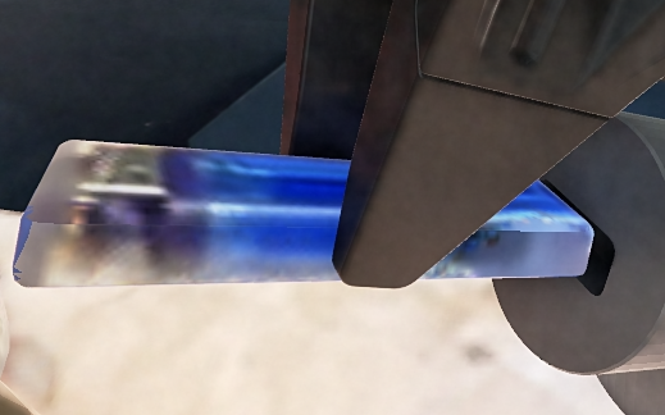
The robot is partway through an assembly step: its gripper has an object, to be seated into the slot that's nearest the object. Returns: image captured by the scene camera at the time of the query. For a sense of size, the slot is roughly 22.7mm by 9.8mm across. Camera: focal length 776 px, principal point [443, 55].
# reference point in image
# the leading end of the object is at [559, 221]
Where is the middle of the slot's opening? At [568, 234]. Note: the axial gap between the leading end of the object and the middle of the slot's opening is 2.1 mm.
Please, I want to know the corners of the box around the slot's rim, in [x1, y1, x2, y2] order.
[528, 180, 614, 295]
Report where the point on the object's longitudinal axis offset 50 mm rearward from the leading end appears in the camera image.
[280, 213]
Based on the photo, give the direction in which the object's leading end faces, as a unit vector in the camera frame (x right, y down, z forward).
[0.85, 0.13, 0.51]
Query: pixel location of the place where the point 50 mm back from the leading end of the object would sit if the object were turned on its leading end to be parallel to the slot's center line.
[293, 204]
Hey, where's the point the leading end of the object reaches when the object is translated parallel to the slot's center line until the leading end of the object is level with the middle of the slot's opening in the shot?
[568, 222]
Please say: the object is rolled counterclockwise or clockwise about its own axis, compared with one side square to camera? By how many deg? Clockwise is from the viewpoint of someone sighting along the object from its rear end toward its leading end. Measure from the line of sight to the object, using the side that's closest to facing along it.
clockwise, 29°
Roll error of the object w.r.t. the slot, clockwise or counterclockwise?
counterclockwise
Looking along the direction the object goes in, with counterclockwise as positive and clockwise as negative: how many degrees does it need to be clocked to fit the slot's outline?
-4°
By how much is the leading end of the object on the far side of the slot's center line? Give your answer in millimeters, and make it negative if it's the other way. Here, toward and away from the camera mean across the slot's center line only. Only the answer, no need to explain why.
0.2
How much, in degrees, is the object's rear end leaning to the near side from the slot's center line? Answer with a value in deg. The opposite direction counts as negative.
-5
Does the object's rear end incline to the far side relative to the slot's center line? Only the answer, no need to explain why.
yes
